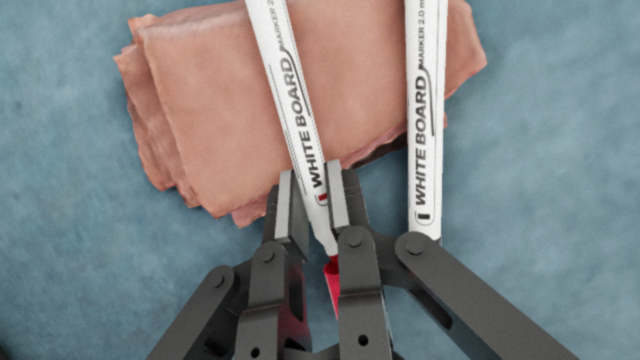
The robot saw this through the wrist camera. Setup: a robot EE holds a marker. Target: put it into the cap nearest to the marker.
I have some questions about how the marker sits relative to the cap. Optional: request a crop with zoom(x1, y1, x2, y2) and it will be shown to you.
zoom(280, 200, 380, 300)
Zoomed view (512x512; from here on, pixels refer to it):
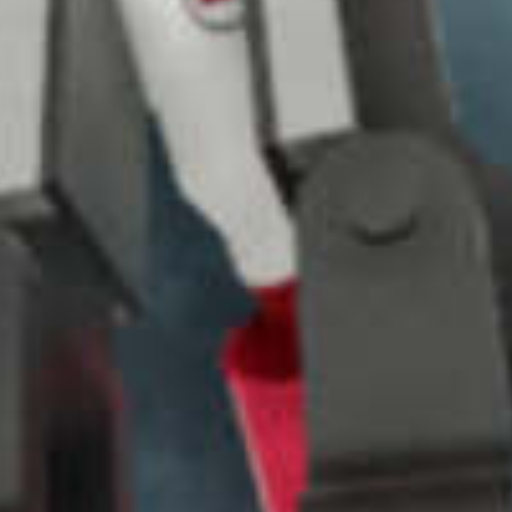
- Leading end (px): (284, 318)
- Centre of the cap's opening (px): (294, 339)
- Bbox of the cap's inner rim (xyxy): [229, 300, 359, 382]
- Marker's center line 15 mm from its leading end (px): (248, 186)
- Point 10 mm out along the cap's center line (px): (268, 251)
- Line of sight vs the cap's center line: 57°
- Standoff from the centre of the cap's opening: 1.4 mm
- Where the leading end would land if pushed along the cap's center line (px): (287, 330)
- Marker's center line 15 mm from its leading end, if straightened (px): (245, 186)
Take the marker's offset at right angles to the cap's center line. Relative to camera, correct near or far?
Near
